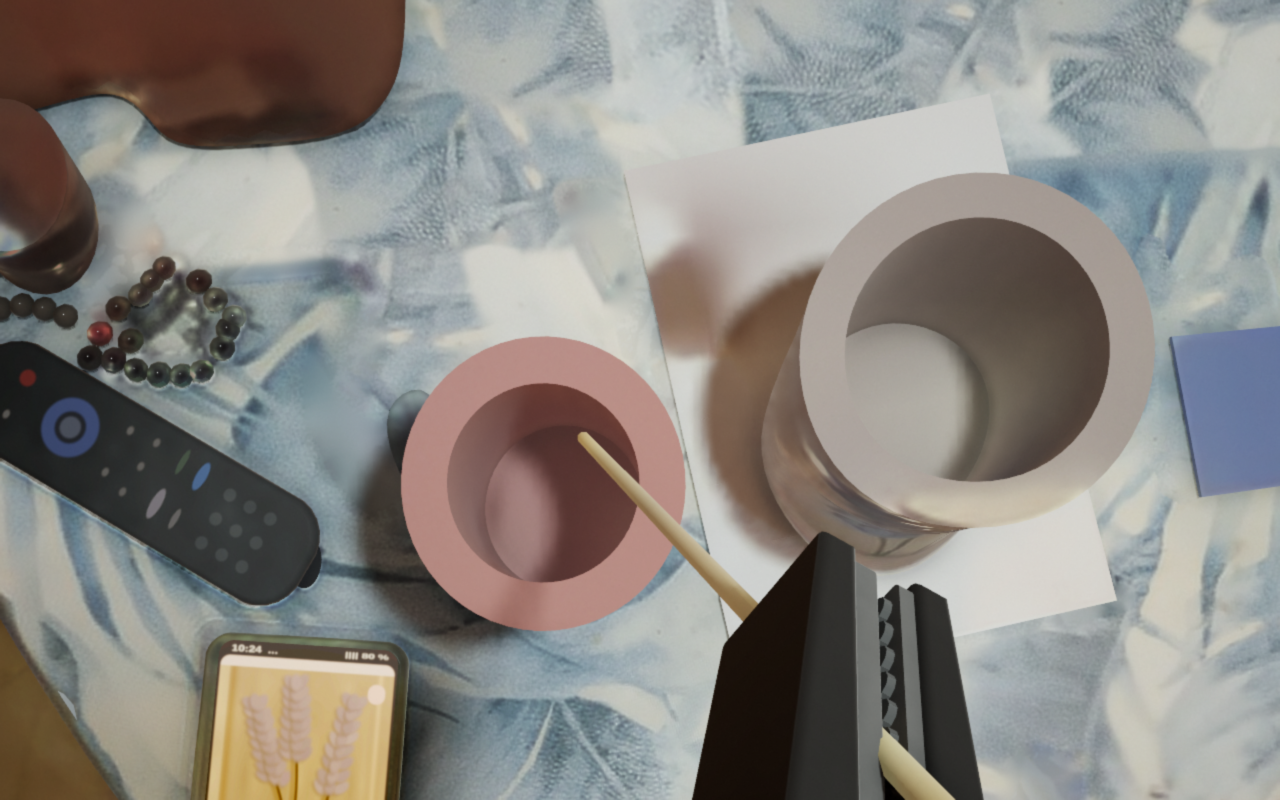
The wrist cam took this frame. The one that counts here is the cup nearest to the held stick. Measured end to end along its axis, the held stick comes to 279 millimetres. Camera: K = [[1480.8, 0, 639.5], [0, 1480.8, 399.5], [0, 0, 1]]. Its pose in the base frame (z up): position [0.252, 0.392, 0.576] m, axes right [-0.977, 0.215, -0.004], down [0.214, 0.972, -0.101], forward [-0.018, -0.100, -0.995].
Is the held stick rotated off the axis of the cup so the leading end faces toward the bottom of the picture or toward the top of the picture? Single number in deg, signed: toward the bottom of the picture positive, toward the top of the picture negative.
-11
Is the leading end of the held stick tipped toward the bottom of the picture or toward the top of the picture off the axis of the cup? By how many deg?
11 degrees up
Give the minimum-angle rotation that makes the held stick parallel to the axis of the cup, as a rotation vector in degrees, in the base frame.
[13, 6, 0]
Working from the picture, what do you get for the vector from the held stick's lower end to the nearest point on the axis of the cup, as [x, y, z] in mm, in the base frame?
[13.7, 7.7, 0.0]
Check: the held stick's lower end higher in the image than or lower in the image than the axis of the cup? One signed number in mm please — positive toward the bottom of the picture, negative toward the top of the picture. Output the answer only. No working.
-10.5
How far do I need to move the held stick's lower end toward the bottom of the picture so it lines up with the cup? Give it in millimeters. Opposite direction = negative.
10.5
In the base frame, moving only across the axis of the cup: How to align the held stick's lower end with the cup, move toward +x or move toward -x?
+x
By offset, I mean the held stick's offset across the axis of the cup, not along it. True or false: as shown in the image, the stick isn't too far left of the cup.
True
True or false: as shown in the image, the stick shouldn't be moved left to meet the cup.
False
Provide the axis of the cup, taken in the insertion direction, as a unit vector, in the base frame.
[0.00, 0.00, -1.00]
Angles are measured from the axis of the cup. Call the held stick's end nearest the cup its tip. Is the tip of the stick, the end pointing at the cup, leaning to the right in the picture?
No
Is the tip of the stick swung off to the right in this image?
No.
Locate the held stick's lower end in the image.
(583, 437)
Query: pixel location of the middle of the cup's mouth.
(543, 482)
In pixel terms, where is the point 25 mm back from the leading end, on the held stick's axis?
(595, 450)
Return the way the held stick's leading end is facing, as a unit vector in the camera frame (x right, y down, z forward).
[-0.15, -0.10, 0.98]
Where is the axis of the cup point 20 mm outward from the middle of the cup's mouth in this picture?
(538, 478)
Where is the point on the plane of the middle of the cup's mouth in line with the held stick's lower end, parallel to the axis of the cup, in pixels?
(587, 444)
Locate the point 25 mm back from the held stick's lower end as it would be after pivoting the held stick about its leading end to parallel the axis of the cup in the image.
(579, 430)
